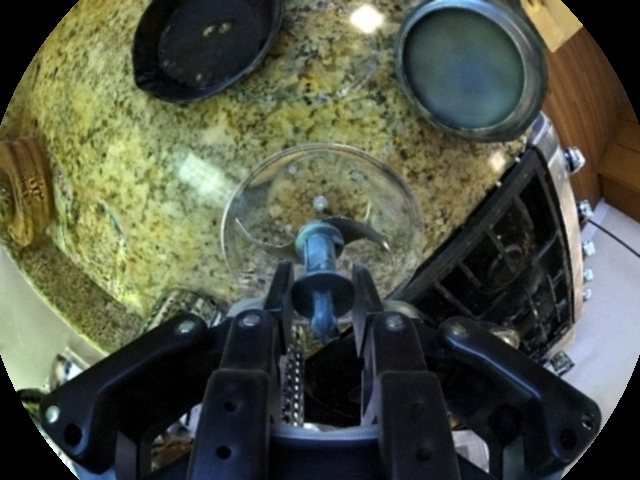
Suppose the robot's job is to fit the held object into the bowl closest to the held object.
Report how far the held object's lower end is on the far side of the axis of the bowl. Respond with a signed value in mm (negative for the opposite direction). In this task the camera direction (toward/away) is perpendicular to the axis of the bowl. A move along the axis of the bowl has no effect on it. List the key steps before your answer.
Leading end at (319, 238), bowl at (323, 252)
Gap along the axis ≈ 0.7 mm
Pushed straight in, it lands at (319, 237)
Its miss has a component of 15.1 px nearer to the camera
Scale that way ≈ 1.39 px/mm
Offset = 15.1 / 1.39 = 10.9 mm
=> -10.9
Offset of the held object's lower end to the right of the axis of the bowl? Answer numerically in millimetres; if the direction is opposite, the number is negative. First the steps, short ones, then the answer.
Leading end at (319, 238), bowl at (323, 252)
Gap along the axis ≈ 0.7 mm
Pushed straight in, it lands at (319, 237)
Its miss has a component of 3.2 px to the left
Scale that way ≈ 1.58 px/mm
Offset = 3.2 / 1.58 = 2.0 mm
=> -2.0
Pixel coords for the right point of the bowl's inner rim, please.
(419, 245)
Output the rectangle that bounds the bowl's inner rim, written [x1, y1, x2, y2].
[224, 148, 419, 321]
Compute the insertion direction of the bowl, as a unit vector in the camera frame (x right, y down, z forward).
[-0.03, -0.46, 0.89]
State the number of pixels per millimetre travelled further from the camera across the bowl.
1.3
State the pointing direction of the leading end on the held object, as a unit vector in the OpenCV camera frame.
[0.00, -0.47, 0.88]
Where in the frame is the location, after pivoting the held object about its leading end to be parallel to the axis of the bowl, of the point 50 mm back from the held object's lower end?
(322, 290)
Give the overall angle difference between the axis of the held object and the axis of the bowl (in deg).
1°
